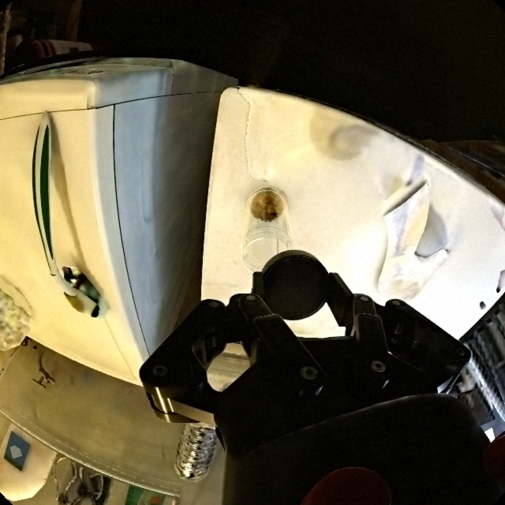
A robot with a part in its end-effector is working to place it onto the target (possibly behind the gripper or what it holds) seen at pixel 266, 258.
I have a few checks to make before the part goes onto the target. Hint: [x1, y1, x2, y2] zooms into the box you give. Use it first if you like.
[210, 170, 380, 340]
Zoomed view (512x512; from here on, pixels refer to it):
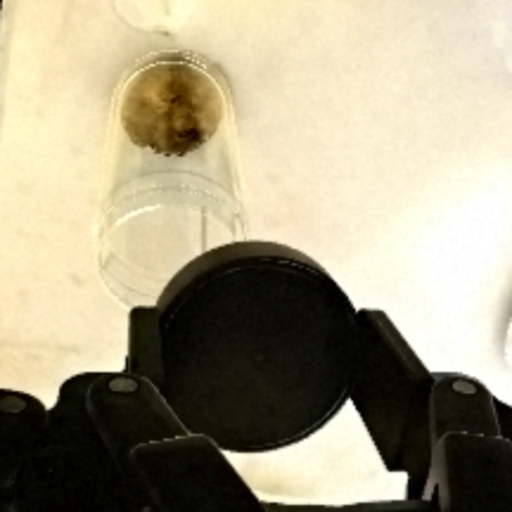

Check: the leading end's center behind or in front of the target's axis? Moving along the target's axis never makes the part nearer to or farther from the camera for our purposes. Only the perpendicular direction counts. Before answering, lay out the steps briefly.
Leading end at (250, 338), target at (170, 266)
Gap along the axis ≈ 32.4 mm
Pushed straight on, it lands at (243, 255)
Its miss has a component of 9.4 px toward the viewer
Scale that way ≈ 2.77 px/mm
Offset = 9.4 / 2.77 = 3.4 mm
=> In front

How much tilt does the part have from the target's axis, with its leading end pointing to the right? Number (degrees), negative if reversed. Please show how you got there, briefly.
Leading end at (250, 338)
10 mm back along its center line: (256, 354)
If it were straight, that would be at (252, 368)
The difference has a component of 3.9 px to the right
At about 4.26 px/mm, that's 3.9 / 4.26 = 0.9 mm
Its back end leans asin(0.9 / 10) = 5° that way, so its leading end points to the left
=> -5

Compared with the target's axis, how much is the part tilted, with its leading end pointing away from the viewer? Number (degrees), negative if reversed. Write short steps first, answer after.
Leading end at (250, 338)
10 mm back along its center line: (256, 354)
If it were straight, that would be at (252, 368)
The difference has a component of 11.0 px toward the viewer
At about 2.92 px/mm, that's 11.0 / 2.92 = 3.8 mm
Its back end leans asin(3.8 / 10) = 22° that way, so its leading end points away from the viewer
=> 22

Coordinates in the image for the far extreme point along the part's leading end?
(252, 426)

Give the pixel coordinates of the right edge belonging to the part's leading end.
(348, 331)

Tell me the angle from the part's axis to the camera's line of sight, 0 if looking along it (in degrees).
25

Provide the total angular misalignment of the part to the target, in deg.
23
